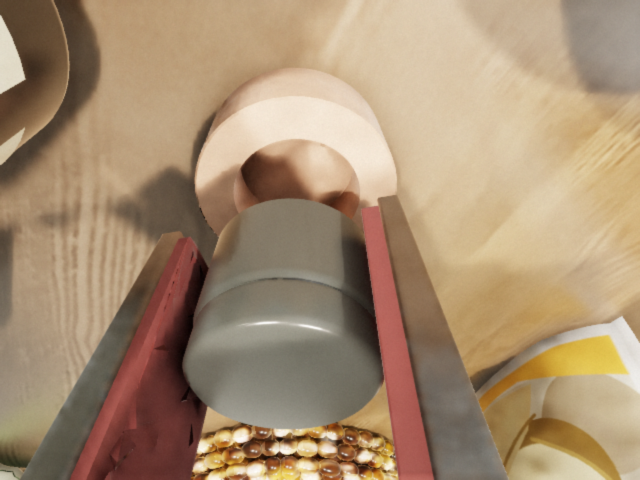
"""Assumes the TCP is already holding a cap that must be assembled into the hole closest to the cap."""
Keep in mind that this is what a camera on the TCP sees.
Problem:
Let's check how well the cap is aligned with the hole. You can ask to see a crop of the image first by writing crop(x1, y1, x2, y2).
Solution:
crop(110, 30, 500, 420)
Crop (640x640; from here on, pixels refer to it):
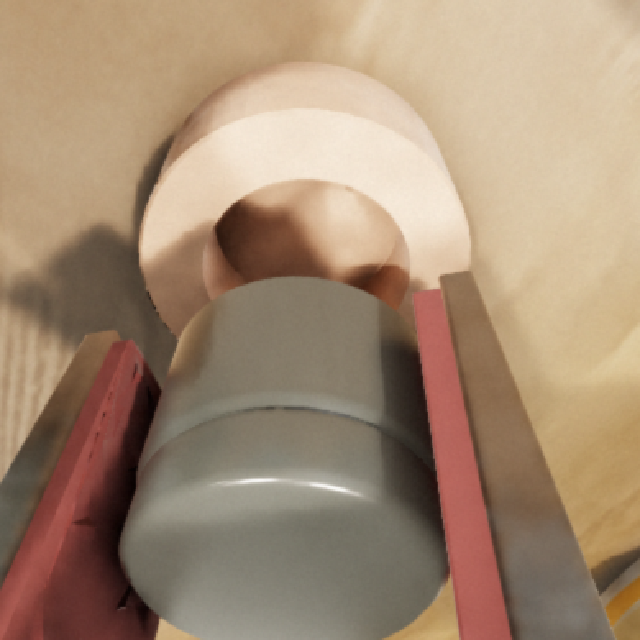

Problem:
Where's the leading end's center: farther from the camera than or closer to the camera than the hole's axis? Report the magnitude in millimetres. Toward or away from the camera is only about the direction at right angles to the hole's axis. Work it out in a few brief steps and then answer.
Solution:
Leading end at (301, 382), hole at (307, 275)
Gap along the axis ≈ 29.7 mm
Pushed straight in, it lands at (302, 255)
Its miss has a component of 20.3 px closer to the camera
Scale that way ≈ 5.25 px/mm
Offset = 20.3 / 5.25 = 3.9 mm
Final answer: 3.9 mm closer

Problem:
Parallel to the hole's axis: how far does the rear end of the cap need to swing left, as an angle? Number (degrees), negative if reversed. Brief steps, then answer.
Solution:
Leading end at (301, 382)
20 mm back along its center line: (290, 520)
If it were straight, that would be at (301, 521)
The difference has a component of 10.9 px left
At about 10.14 px/mm, that's 10.9 / 10.14 = 1.1 mm
Its rear end leans asin(1.1 / 20) = 3° that way, so its leading end points right
Final answer: -3

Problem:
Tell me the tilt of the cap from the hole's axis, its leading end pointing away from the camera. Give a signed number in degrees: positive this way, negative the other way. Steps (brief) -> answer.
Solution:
If it were straight, the cap would be seen about 43° from end-on
It's seen about 43° from end-on
Its rear end leans 43 - 43 = 0°
Final answer: 0

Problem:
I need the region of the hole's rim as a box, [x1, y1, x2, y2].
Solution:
[203, 178, 410, 353]

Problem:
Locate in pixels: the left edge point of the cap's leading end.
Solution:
(175, 378)

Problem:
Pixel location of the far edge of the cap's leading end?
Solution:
(302, 464)
